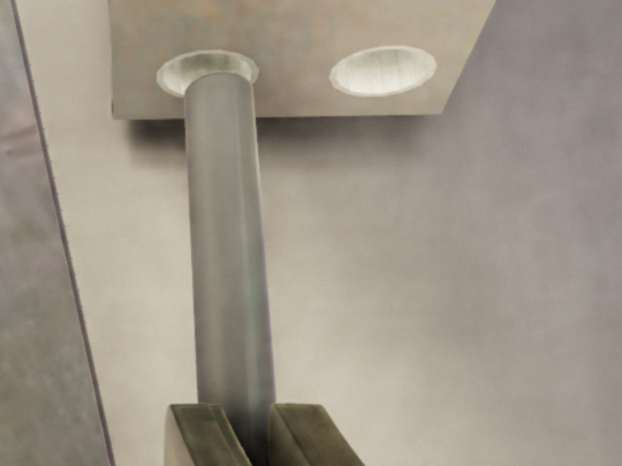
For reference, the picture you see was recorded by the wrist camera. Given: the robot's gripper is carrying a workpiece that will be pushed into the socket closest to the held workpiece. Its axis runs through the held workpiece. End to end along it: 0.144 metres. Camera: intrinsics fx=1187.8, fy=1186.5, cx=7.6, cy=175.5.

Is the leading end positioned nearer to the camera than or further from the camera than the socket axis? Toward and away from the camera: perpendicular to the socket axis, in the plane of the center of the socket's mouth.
further

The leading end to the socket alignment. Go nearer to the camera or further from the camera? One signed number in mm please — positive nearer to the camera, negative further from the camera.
1.6

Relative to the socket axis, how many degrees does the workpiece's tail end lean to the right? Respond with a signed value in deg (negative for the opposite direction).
1

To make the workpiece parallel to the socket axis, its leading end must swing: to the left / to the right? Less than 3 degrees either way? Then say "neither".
neither

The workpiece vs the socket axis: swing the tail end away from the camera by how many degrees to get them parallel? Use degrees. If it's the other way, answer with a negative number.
1

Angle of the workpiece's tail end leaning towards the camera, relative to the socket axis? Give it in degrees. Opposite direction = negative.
1

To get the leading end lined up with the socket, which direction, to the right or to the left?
left

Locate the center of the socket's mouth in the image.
(207, 75)

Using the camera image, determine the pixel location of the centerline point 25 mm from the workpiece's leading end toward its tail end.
(227, 220)

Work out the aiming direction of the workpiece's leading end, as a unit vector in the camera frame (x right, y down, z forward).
[0.02, -0.89, 0.45]

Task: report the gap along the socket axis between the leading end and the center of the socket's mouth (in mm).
0.6

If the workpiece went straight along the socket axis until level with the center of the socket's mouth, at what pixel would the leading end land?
(218, 80)

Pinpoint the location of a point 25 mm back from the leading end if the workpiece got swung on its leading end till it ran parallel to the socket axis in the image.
(225, 221)
